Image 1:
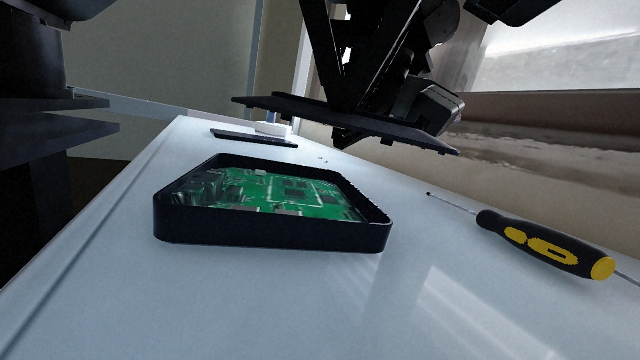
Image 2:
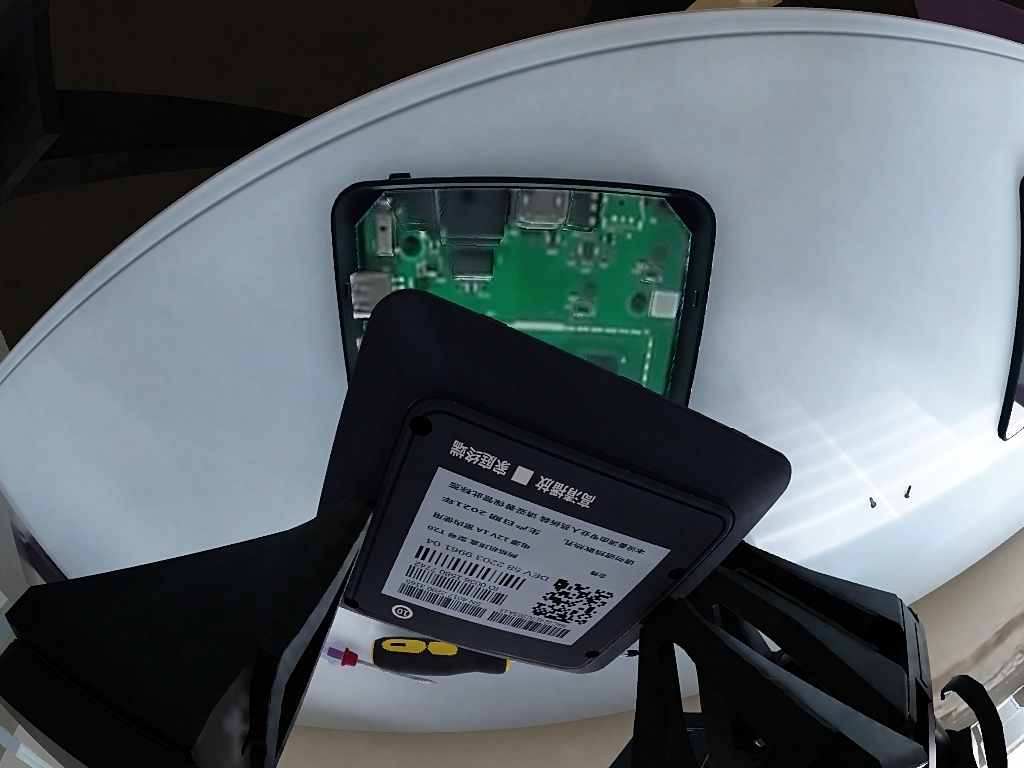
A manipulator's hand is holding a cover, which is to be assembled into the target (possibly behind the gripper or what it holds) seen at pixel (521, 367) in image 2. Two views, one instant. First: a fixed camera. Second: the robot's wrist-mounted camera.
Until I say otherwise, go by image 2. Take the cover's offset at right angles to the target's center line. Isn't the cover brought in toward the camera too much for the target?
No
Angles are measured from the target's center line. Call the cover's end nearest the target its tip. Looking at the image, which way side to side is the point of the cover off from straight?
Right
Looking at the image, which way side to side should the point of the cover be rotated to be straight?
Left
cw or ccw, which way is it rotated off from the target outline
cw
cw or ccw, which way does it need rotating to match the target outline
ccw
